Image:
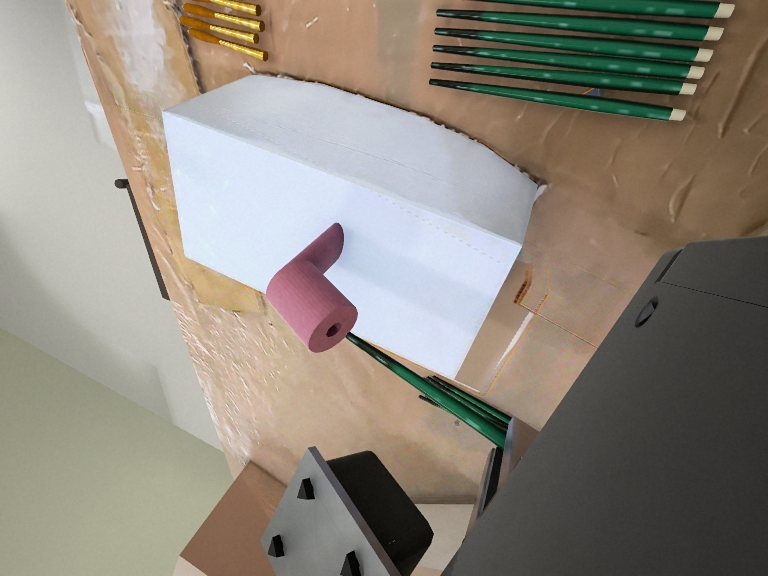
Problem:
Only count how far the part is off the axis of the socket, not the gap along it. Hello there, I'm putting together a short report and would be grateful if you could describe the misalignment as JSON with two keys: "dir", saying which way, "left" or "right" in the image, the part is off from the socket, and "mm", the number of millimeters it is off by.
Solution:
{"dir": "right", "mm": 2.7}

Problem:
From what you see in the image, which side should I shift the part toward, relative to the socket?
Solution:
The left

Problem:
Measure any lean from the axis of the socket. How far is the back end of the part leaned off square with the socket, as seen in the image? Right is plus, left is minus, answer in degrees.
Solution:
12°

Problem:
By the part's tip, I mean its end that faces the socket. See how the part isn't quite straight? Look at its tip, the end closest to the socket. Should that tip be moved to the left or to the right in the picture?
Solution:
Right

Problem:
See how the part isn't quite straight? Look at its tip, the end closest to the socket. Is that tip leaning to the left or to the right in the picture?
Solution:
Left

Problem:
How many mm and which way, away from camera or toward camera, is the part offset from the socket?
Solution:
2.9 mm toward the camera.

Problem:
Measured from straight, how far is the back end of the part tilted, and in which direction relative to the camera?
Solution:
6°, away from the camera

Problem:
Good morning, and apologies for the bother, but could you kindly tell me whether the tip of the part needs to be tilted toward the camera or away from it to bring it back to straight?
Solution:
Away

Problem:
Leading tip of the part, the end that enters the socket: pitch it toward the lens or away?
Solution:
Away
